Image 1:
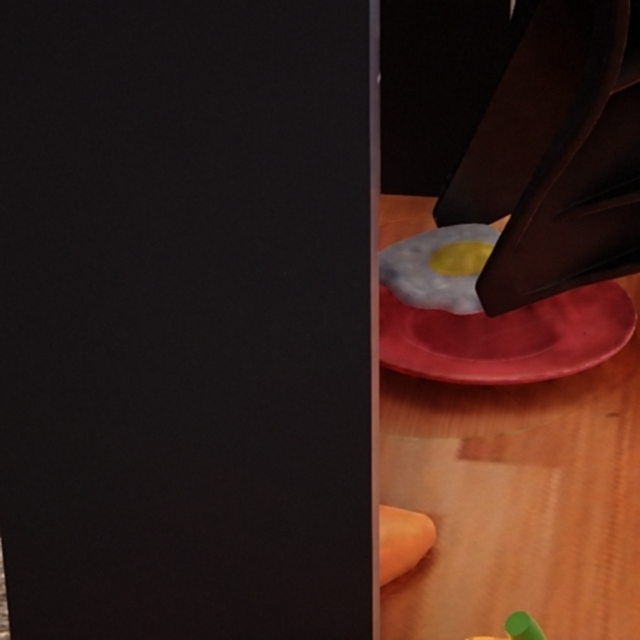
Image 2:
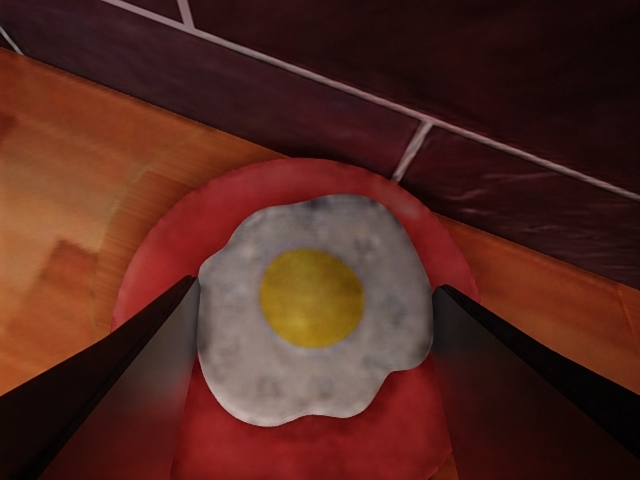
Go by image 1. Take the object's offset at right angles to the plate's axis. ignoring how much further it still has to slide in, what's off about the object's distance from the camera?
it's too close
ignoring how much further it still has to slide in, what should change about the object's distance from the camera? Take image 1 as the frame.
make it farther
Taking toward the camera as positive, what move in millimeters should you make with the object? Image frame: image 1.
-0.7 mm
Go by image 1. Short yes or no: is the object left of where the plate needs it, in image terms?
Yes
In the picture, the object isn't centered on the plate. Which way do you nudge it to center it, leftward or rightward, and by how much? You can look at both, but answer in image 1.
Rightward, 5.4 mm
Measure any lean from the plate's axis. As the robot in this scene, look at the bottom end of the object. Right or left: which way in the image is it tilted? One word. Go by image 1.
right
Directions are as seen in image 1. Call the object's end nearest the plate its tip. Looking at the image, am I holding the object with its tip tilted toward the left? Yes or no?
No
